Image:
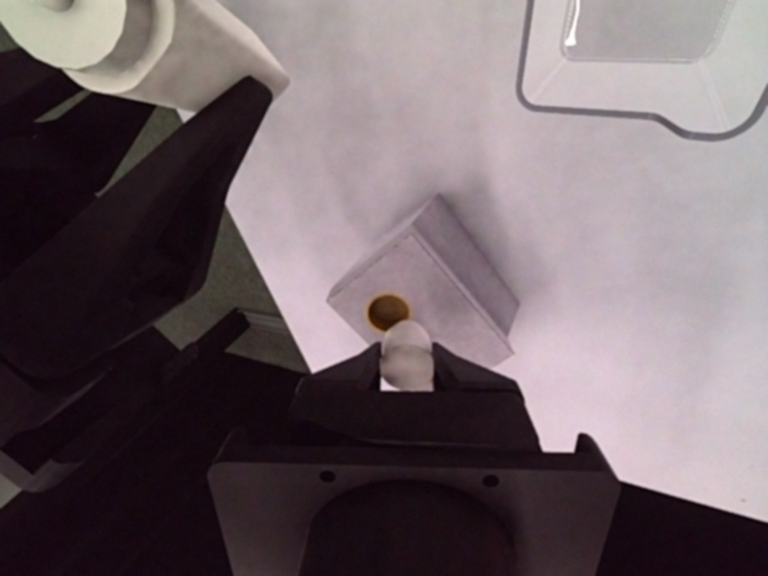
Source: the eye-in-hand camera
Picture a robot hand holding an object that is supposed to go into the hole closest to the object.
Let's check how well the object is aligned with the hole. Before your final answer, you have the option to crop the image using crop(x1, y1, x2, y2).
crop(350, 230, 480, 360)
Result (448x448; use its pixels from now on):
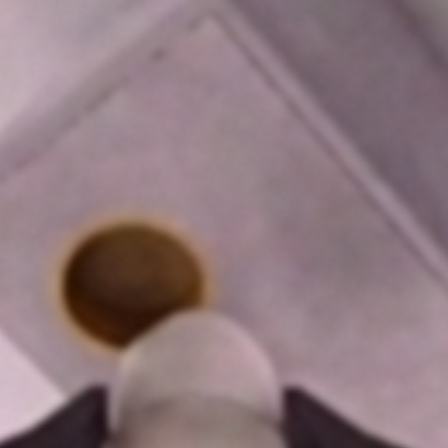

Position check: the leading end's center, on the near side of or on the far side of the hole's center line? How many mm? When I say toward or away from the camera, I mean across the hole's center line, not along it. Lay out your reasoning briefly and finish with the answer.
Leading end at (196, 379), hole at (132, 288)
Gap along the axis ≈ 24.1 mm
Pushed straight in, it lands at (195, 306)
Its miss has a component of 15.4 px to the far side
Scale that way ≈ 5.11 px/mm
Offset = 15.4 / 5.11 = 3.0 mm
Final answer: far side, 3.0 mm

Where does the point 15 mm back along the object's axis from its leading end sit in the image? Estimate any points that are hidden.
(196, 432)

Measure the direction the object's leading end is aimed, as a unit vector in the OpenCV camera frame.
[0.05, -0.39, 0.92]

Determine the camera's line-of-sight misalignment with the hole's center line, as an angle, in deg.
28°

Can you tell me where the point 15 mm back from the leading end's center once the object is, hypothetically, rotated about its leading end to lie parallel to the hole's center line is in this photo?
(196, 433)

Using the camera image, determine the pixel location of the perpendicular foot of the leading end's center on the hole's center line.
(126, 360)

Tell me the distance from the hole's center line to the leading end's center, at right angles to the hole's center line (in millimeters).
11.5 mm
